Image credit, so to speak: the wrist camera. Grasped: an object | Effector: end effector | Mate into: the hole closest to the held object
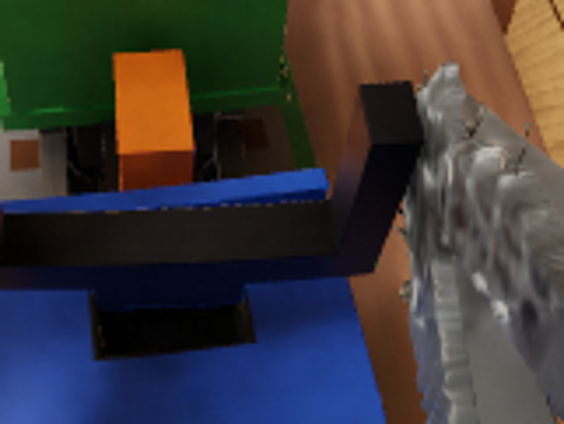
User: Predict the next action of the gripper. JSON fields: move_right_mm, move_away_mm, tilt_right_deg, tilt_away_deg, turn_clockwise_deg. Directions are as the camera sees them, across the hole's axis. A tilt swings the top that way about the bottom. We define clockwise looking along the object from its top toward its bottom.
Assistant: {"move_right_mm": 0.2, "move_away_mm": 0.0, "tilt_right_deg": 1, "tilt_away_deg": 7, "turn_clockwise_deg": -5}

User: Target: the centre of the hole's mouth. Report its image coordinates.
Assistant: x=171, y=318

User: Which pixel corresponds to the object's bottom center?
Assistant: x=169, y=287

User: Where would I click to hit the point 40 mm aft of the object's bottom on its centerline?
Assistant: x=164, y=140

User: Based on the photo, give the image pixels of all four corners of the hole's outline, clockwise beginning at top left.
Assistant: x=95, y=297, x=237, y=282, x=248, y=337, x=100, y=354

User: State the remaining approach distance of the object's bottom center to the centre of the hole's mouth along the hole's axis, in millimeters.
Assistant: 9.7 mm

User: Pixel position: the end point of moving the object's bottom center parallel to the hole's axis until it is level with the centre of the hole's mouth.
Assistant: x=169, y=318

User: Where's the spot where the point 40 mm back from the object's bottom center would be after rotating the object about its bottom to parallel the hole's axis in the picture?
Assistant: x=170, y=105
